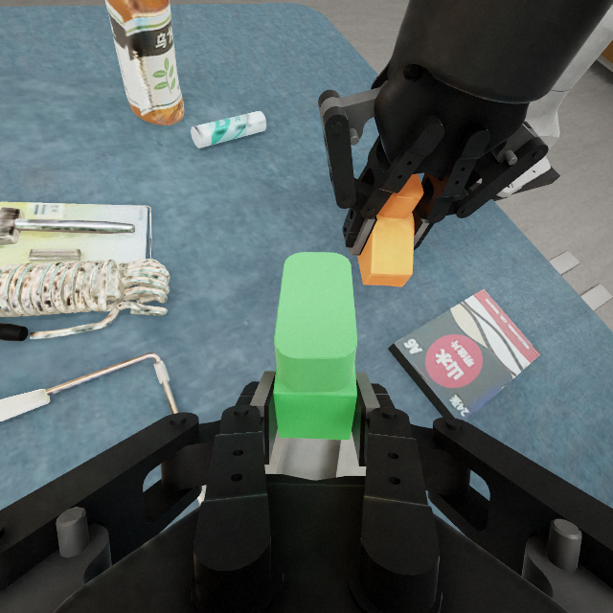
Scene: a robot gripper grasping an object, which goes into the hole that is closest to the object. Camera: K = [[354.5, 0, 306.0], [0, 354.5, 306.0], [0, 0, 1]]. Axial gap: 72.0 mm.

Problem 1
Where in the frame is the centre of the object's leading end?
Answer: (315, 379)
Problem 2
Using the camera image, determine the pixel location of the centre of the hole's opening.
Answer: (314, 434)
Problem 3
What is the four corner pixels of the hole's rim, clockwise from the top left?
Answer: (298, 389), (347, 397), (334, 492), (273, 480)
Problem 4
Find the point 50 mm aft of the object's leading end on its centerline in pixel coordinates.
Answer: (317, 307)
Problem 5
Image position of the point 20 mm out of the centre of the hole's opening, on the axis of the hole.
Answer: (314, 417)
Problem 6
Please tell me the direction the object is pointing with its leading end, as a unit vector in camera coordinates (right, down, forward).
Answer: [0.00, 0.72, 0.69]
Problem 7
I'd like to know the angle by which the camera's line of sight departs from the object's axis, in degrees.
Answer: 35°
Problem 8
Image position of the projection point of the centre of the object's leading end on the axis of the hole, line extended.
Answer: (315, 359)
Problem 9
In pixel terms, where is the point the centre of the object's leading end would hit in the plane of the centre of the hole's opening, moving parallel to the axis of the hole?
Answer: (314, 453)
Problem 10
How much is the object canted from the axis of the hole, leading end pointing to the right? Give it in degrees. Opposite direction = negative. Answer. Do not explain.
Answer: 0
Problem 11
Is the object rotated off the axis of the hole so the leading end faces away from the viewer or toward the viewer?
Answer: away
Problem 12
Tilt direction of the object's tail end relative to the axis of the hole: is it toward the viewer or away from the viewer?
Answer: toward
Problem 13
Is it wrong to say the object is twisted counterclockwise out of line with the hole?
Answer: No
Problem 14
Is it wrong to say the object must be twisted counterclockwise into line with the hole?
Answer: Yes
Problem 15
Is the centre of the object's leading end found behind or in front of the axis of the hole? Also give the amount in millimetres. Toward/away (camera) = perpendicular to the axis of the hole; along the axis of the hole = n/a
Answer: in front, 13 mm
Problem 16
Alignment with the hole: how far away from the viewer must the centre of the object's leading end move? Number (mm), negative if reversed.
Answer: 13
